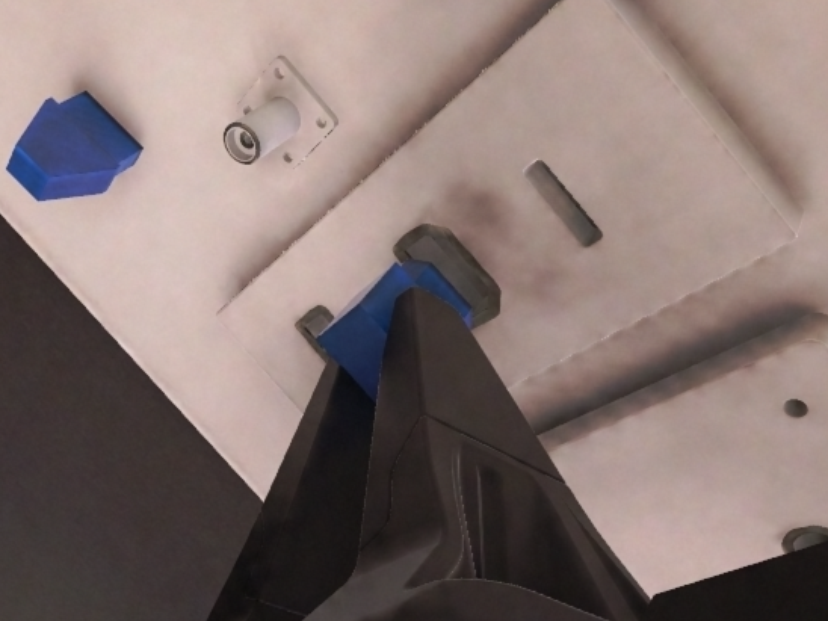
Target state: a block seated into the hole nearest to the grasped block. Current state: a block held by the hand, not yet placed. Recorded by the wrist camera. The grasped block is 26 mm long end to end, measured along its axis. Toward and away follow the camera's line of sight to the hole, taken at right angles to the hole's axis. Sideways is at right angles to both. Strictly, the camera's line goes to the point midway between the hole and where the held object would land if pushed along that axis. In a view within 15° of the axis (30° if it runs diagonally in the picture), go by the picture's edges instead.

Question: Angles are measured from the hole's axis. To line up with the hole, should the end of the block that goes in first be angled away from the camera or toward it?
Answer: toward
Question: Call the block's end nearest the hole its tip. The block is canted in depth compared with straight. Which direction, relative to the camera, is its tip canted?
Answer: Away from the camera
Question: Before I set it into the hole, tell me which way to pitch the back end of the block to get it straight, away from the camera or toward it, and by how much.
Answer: Away from the camera by 5°
